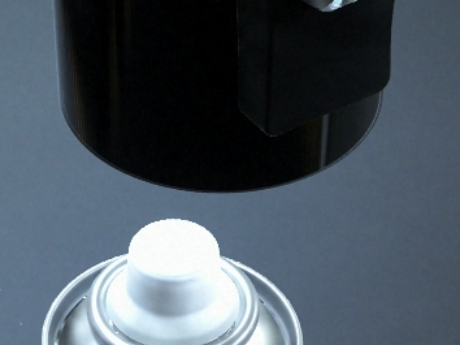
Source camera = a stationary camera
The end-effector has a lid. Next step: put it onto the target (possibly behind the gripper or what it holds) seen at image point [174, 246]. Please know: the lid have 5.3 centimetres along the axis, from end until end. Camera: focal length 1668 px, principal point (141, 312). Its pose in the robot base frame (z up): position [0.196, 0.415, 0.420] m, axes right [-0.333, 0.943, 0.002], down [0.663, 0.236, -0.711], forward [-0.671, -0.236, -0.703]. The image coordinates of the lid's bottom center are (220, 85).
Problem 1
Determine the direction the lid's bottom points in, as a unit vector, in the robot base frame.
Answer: [-0.03, 0.02, -1.00]
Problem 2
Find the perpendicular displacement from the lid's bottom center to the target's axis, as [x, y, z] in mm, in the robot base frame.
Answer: [-3.0, -8.2, 0.0]
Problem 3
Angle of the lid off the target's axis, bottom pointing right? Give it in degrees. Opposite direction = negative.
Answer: 1.5
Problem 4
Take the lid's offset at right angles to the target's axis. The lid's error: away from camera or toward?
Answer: Toward the camera.
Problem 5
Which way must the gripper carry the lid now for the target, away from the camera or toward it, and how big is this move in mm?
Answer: Away from the camera, 5.3 mm.
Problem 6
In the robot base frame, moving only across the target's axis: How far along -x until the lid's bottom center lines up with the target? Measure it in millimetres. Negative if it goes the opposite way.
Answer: 3.0
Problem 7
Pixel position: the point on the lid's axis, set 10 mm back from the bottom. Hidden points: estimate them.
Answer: (220, 35)
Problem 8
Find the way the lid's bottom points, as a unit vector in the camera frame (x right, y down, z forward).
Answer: [0.02, 0.70, 0.72]
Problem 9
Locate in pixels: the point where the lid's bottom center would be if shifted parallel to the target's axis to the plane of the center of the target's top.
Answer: (212, 267)
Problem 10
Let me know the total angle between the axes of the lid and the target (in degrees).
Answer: 1.9
